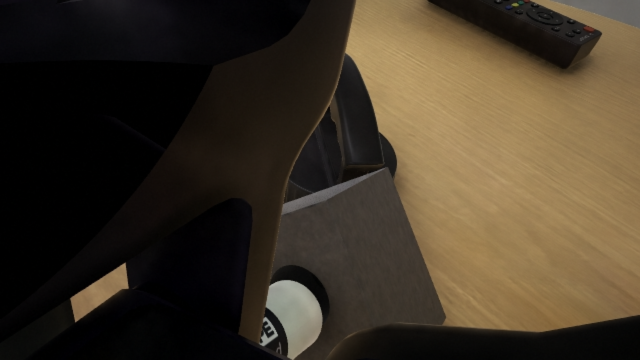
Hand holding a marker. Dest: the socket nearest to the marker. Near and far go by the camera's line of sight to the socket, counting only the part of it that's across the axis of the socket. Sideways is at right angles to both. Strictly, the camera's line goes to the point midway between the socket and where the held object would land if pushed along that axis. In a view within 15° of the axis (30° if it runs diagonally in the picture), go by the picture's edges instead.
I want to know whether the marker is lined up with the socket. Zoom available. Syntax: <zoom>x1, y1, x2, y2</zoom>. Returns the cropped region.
<zoom>250, 220, 390, 360</zoom>
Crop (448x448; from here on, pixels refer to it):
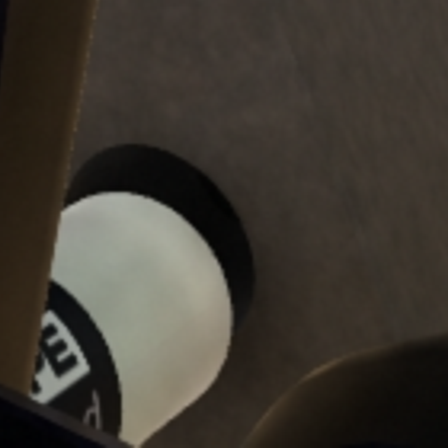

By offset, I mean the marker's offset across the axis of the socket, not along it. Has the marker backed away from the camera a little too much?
No

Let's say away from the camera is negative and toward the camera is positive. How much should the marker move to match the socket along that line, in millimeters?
-1 mm

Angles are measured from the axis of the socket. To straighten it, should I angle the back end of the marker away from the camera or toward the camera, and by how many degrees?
Away from the camera, 10 degrees

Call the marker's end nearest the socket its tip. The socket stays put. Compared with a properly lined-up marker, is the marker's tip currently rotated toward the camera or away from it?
The tip is rotated 10° away from the camera.

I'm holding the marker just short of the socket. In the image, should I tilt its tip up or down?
Up

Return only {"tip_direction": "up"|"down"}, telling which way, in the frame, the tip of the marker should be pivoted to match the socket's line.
{"tip_direction": "up"}
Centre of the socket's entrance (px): [155, 250]
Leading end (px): [132, 301]
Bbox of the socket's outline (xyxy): [63, 144, 254, 354]
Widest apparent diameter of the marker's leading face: 229 px
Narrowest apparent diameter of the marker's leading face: 186 px
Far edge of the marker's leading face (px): [61, 359]
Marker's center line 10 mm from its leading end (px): [69, 345]
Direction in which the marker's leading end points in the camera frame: [0.42, -0.07, 0.90]
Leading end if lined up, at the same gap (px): [111, 287]
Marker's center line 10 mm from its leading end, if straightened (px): [61, 362]
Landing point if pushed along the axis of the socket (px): [176, 263]
